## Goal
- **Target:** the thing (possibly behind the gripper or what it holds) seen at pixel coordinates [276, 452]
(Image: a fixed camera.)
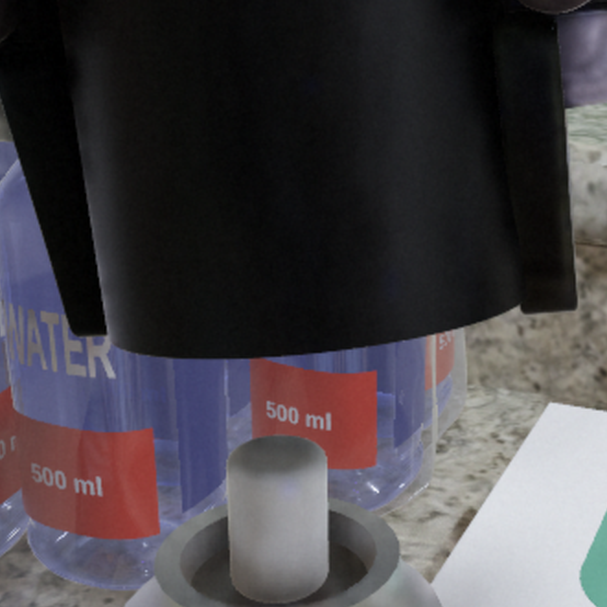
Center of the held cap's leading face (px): (324, 310)
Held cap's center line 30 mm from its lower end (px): (296, 66)
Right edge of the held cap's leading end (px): (525, 288)
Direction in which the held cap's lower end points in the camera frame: [0.08, 0.98, 0.20]
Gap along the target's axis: 14.4 mm
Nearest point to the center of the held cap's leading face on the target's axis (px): (273, 341)
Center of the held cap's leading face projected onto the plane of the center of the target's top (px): (325, 415)
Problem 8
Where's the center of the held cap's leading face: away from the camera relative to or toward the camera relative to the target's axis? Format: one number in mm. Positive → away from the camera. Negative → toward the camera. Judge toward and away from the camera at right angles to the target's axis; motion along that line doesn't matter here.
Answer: 10.0
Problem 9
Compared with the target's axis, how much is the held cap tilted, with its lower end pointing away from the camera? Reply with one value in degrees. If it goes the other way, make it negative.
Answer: -10
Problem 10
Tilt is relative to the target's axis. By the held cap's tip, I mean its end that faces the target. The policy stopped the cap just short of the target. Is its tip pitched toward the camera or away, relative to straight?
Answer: Its tip is pitched toward the camera.
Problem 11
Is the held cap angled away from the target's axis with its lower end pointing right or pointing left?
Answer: Right
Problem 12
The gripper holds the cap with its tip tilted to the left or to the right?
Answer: The tip is tilted to the right.
